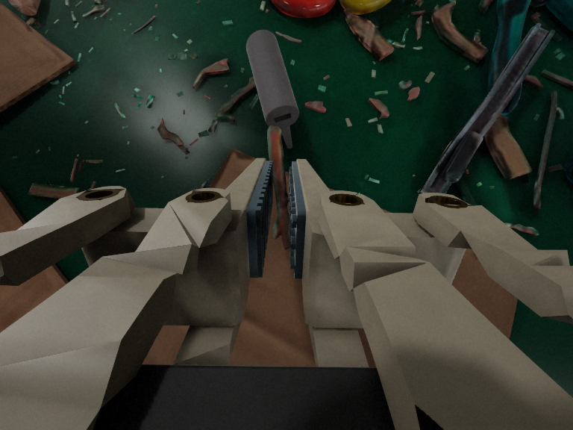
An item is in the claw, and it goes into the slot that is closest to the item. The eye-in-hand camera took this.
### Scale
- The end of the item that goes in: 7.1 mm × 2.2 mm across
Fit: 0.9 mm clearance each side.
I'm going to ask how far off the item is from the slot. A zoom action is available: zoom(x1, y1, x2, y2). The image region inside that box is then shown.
zoom(190, 70, 320, 200)
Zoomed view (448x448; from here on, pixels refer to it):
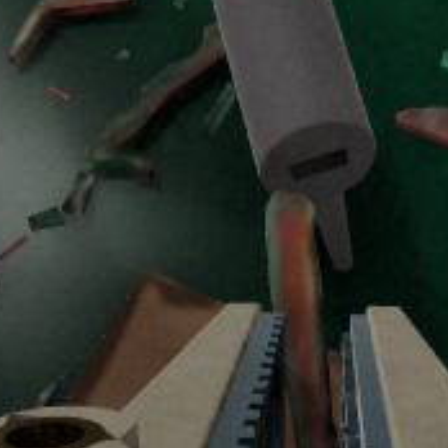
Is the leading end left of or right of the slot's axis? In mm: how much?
left, 5.4 mm
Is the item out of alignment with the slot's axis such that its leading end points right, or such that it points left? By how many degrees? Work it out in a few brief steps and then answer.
Leading end at (286, 191)
30 mm back along its center line: (309, 409)
If it were straight, that would be at (341, 392)
The difference has a component of 36.9 px left
At about 7.67 px/mm, that's 36.9 / 7.67 = 4.8 mm
Its tail end leans asin(4.8 / 30) = 9° that way, so its leading end points right
=> right, 9 deg
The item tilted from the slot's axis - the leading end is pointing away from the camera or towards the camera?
towards
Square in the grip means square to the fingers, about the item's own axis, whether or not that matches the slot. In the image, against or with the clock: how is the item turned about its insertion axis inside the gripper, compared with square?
against the clock
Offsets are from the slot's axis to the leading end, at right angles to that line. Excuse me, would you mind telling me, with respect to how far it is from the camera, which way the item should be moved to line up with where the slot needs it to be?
Farther from the camera
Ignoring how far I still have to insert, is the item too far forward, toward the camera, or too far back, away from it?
It's too far forward.
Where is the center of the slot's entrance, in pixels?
(318, 165)
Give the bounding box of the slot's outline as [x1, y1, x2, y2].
[287, 147, 348, 181]
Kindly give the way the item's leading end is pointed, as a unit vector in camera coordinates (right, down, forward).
[-0.11, -0.99, 0.05]
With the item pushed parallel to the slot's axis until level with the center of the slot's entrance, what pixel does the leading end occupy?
(272, 140)
